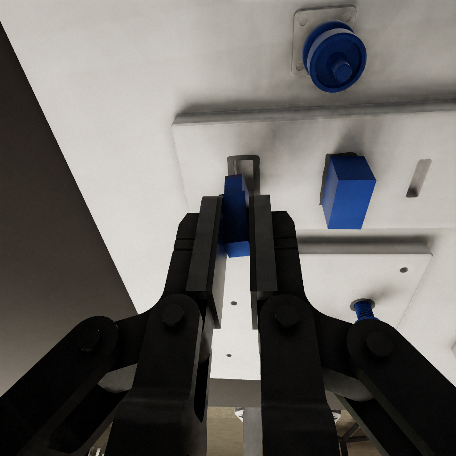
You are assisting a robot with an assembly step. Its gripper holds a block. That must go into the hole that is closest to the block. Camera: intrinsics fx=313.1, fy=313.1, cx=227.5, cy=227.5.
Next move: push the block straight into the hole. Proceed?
No. Tilt the block's tail end 3° left and 14° to the near side, pivoting on its leading end. Roll it 10° clockwise, as seen from its tail end. Shift the block 2 mm right. Then guide it straight in.

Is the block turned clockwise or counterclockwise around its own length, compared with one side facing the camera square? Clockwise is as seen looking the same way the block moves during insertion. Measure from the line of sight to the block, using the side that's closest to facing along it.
Counterclockwise

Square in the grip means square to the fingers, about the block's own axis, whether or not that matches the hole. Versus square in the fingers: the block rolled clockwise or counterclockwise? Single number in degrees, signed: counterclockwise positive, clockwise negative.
11
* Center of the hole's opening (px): (244, 182)
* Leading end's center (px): (239, 190)
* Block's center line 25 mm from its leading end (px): (238, 247)
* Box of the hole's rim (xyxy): [233, 159, 254, 202]
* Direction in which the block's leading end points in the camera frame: [0.04, -0.82, 0.57]
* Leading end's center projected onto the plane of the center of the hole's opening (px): (240, 182)
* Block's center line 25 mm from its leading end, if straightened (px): (235, 235)
